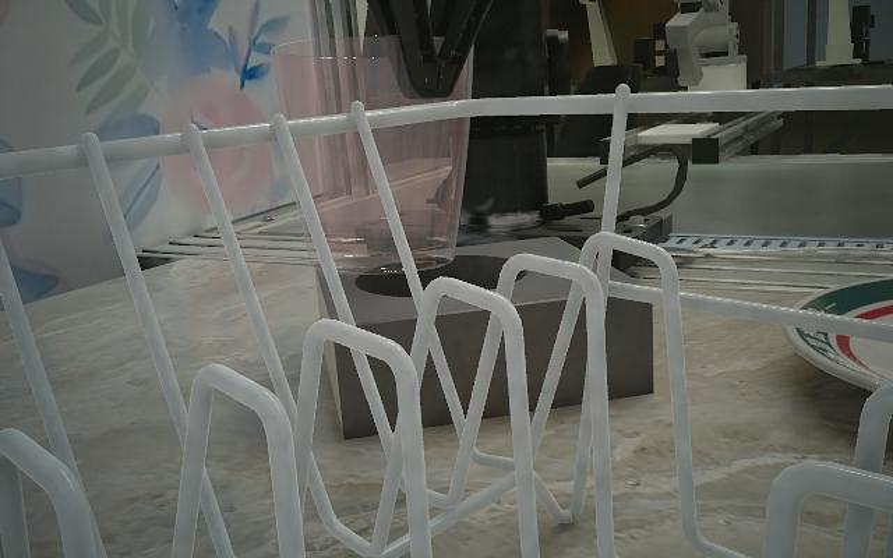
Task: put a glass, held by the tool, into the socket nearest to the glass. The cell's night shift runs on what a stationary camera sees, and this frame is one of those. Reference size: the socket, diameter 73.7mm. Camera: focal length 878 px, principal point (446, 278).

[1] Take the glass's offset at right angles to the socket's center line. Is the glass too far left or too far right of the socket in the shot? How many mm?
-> Left, 24.5 mm
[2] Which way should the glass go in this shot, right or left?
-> It should go right.
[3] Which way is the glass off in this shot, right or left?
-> It's off to the left.
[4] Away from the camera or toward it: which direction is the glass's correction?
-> Toward the camera.
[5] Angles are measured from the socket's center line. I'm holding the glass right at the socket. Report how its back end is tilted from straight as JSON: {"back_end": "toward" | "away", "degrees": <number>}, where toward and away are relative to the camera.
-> {"back_end": "away", "degrees": 5}
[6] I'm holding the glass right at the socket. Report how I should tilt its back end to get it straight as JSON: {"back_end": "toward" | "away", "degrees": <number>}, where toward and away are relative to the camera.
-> {"back_end": "toward", "degrees": 5}
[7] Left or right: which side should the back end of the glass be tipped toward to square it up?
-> Left
